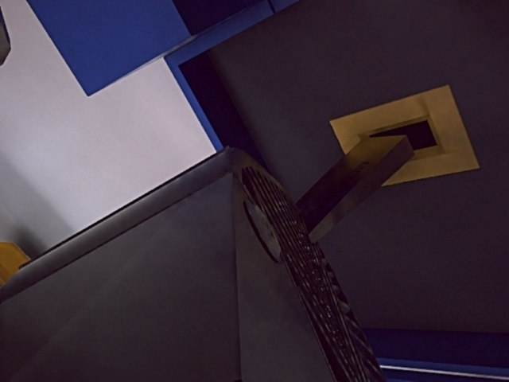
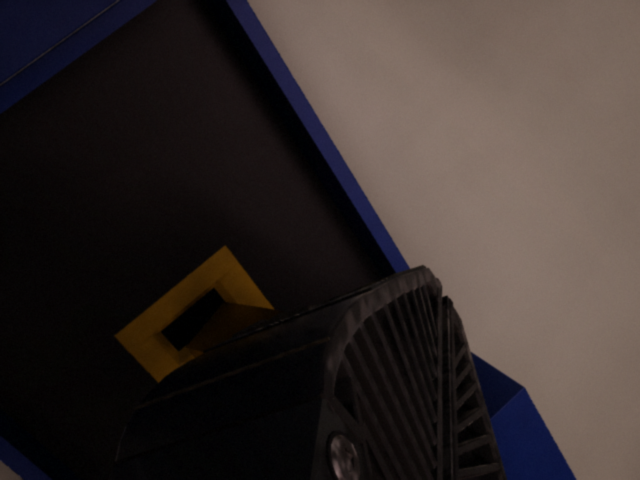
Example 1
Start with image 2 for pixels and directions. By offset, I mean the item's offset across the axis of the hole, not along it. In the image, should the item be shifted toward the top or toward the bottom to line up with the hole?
Toward the top
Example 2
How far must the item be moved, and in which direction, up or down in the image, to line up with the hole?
1 mm up
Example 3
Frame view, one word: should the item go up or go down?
up
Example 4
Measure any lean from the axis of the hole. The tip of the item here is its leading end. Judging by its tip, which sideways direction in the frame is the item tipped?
Left
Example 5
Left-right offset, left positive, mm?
-1 mm
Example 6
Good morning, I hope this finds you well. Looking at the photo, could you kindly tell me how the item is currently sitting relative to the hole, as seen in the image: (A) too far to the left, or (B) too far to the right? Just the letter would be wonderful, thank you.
B
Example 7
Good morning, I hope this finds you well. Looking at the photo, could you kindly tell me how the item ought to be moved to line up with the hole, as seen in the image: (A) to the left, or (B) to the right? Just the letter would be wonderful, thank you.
A
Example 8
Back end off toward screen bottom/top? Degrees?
Toward screen top, 13.0°
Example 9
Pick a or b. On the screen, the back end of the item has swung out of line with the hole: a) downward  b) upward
b
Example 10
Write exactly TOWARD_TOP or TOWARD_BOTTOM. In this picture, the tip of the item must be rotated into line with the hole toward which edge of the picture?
TOWARD_TOP
